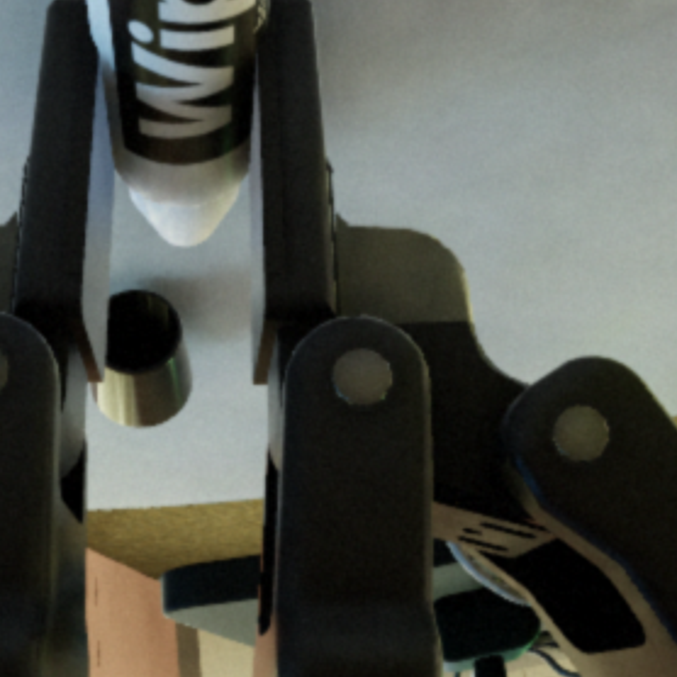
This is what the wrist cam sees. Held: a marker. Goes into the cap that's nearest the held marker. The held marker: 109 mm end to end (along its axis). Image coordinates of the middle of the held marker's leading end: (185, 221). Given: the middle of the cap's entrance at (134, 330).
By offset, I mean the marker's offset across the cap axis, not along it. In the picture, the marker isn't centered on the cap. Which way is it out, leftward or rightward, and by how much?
Rightward, 9 mm
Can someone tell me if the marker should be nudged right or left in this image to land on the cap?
It should be nudged left.
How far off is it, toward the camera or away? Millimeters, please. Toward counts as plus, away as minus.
+2 mm
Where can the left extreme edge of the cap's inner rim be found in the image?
(91, 333)
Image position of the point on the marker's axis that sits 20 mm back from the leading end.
(182, 133)
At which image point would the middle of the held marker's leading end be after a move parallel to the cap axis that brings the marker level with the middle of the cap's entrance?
(187, 338)
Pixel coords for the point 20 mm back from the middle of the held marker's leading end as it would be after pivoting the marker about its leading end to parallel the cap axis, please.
(183, 132)
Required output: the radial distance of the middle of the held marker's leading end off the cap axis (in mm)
9
